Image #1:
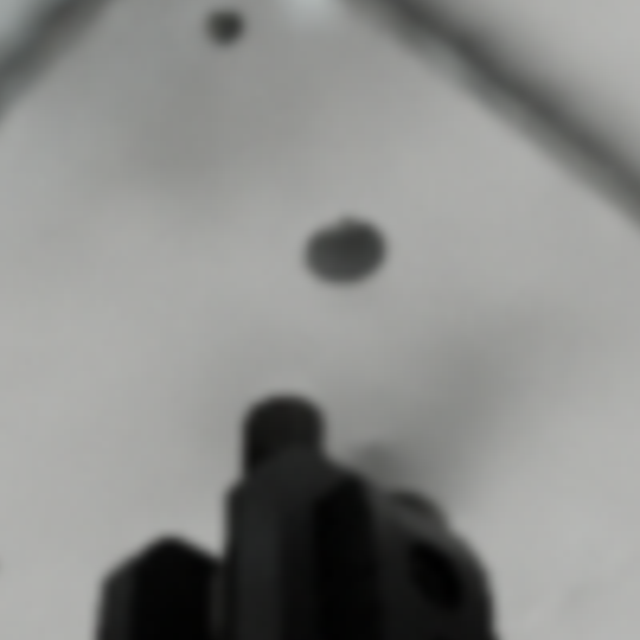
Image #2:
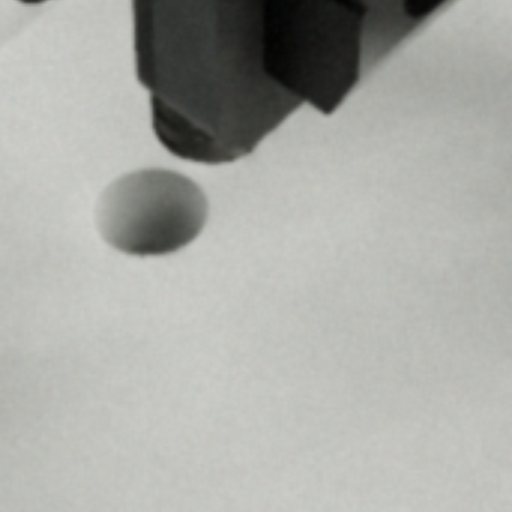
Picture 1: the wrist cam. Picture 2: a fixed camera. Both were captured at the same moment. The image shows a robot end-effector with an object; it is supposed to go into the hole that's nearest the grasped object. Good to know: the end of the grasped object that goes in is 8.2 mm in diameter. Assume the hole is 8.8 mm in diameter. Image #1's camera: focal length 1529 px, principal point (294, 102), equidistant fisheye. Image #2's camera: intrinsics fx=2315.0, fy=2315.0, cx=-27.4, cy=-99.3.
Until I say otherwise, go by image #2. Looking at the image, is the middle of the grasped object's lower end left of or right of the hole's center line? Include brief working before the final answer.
Leading end at (211, 121), hole at (149, 210)
Gap along the axis ≈ 19.0 mm
Pushed straight in, it lands at (224, 294)
Its miss has a component of 66.7 px right
Scale that way ≈ 12.96 px/mm
Offset = 66.7 / 12.96 = 5.1 mm
Final answer: Right
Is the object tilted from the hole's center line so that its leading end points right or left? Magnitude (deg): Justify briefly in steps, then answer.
Leading end at (211, 121)
10 mm back along its center line: (205, 30)
If it were straight, that would be at (203, 20)
The difference has a component of 1.3 px right
At about 14.87 px/mm, that's 1.3 / 14.87 = 0.1 mm
Its tail end leans asin(0.1 / 10) = 1° that way, so its leading end points left
Final answer: 1° left
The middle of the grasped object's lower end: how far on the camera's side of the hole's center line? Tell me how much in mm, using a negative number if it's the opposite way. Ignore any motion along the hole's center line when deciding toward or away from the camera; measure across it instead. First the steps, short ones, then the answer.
Image #2: leading end at (211, 121), hole at (149, 210)
Image #1: leading end at (283, 420), hole at (345, 252)
Let g be the gap along the axis, d the offset away from image #2's camera, and s the offset to the right in image #2
s ≈ 5.2 mm
In image #2 it looks 5.7 mm out along the axis: 0.66 g + 0.75 d - 0.02 s = 5.7
In image #1 it looks -9.4 mm across the axis (right is positive): 1.0 d - 0.09 s = -9.4
Solving: g = 18.9 mm, d = -8.9 mm
Final answer: 8.9
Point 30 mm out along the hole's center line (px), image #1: (383, 455)
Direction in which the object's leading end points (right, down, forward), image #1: [0.00, -0.58, 0.81]
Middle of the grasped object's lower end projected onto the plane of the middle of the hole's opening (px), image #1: (268, 296)
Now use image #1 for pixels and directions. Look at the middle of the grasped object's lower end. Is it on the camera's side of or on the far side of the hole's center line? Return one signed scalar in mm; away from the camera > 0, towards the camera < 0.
4.7
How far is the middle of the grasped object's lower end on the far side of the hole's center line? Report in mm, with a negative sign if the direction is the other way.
4.7
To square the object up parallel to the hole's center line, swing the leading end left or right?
Left
